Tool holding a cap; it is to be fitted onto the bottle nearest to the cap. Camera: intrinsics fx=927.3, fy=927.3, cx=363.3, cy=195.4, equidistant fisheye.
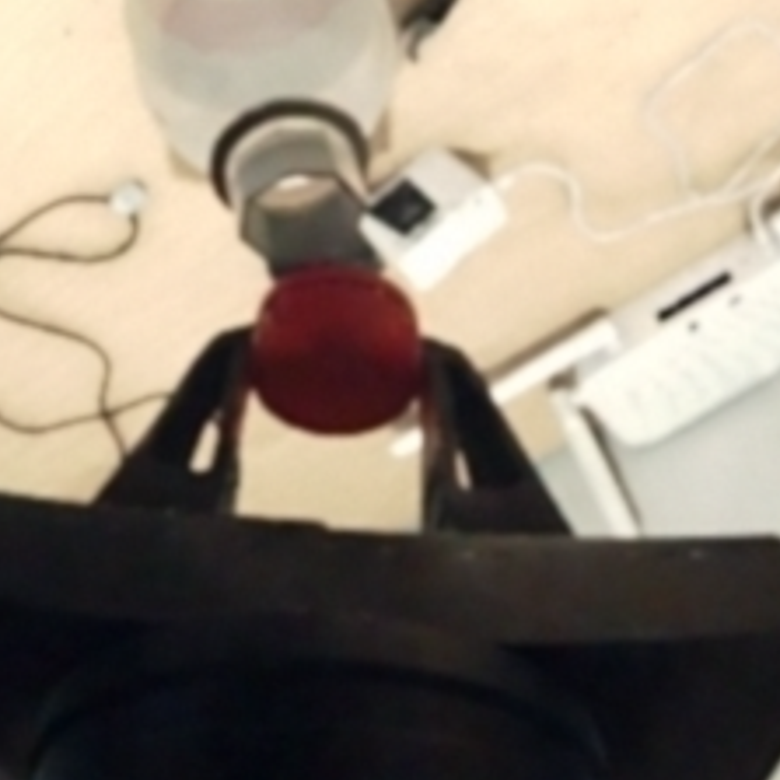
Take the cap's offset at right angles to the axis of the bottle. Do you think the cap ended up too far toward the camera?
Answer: No
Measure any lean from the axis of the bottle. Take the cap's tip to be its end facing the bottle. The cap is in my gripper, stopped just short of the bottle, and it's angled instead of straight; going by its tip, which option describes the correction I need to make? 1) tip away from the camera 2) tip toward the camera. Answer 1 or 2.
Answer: 2
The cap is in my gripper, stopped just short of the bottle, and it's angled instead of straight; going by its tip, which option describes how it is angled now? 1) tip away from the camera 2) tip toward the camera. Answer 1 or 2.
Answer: 1
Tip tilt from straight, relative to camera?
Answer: 4° away from the camera.
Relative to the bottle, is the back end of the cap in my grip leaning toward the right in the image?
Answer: No
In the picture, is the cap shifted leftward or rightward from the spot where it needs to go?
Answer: It's shifted rightward.
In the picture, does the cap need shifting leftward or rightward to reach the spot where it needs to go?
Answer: It needs shifting leftward.
